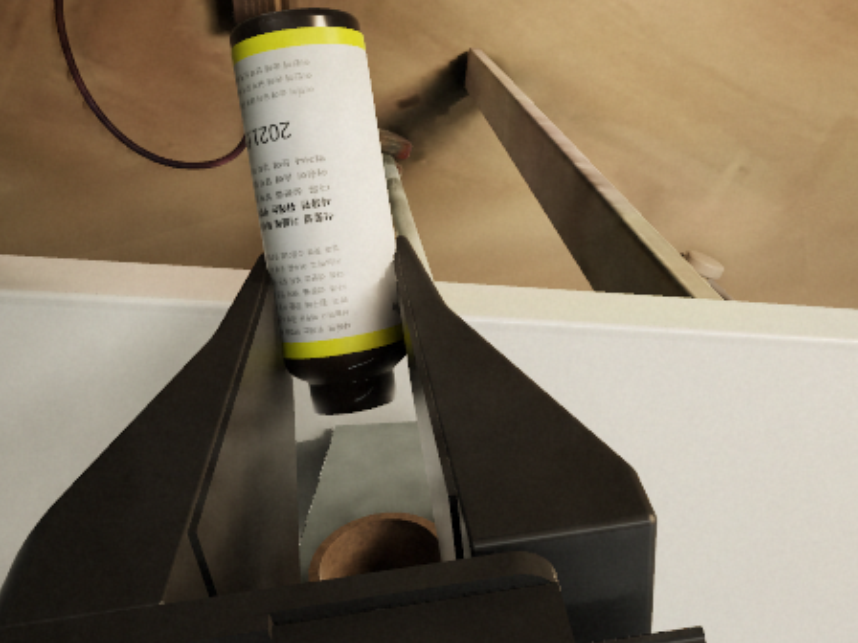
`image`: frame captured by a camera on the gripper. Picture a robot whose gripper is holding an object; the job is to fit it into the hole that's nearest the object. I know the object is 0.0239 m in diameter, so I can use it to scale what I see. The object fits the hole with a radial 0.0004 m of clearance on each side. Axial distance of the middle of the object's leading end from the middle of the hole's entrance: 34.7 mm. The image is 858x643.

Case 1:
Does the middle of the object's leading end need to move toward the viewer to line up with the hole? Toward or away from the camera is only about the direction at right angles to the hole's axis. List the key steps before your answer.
Leading end at (355, 403), hole at (381, 561)
Gap along the axis ≈ 34.7 mm
Pushed straight in, it lands at (379, 547)
Its miss has a component of 14.0 px away from the viewer
Scale that way ≈ 3.45 px/mm
Offset = 14.0 / 3.45 = 4.1 mm
=> yes

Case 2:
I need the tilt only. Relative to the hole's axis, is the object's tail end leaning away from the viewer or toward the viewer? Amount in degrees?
away, 20 degrees
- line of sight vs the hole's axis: 48 degrees
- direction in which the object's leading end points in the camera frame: [0.15, 0.99, 0.07]
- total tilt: 20 degrees
